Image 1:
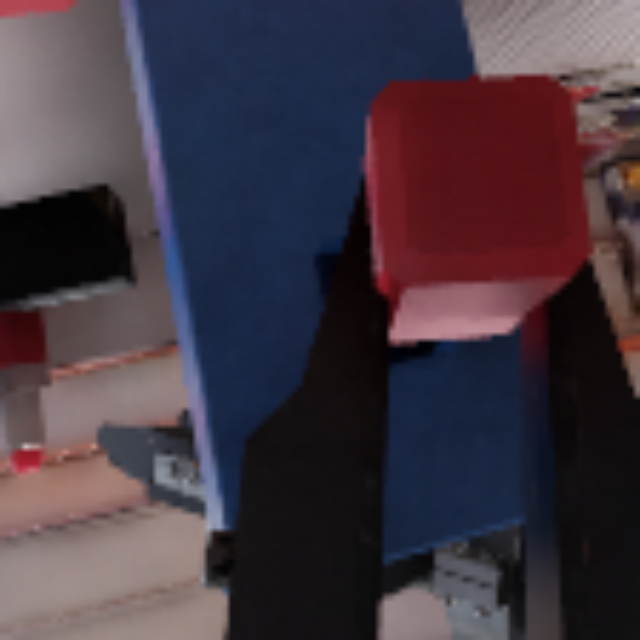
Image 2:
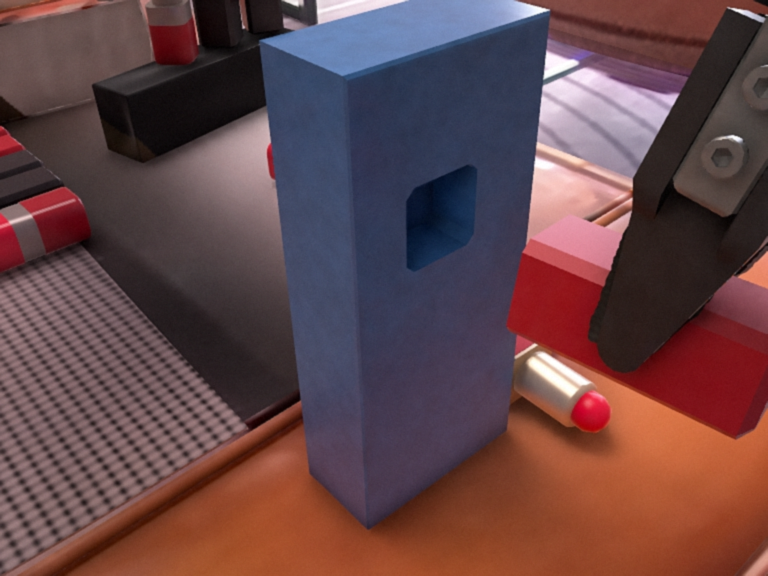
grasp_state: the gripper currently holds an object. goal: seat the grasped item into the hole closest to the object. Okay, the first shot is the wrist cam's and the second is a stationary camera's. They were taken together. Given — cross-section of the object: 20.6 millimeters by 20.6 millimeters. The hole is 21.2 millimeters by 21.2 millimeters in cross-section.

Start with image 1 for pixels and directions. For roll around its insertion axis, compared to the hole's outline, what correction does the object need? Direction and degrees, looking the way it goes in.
Counterclockwise 8.9°

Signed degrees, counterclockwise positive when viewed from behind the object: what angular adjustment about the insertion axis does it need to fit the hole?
+8.9

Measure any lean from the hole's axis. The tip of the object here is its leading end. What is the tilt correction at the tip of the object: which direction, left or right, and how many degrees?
Left, 10.8°

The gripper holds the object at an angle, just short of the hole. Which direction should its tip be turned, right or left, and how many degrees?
Left, 10.8 degrees

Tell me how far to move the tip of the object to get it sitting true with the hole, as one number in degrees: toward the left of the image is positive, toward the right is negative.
10.8°

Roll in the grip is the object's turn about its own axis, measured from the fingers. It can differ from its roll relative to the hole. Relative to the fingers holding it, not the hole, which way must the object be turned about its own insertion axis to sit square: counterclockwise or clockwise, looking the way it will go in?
Clockwise

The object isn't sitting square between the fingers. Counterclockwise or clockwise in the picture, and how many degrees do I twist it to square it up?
Clockwise, 6.6°

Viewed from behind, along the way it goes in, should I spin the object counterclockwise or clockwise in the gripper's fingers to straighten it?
clockwise
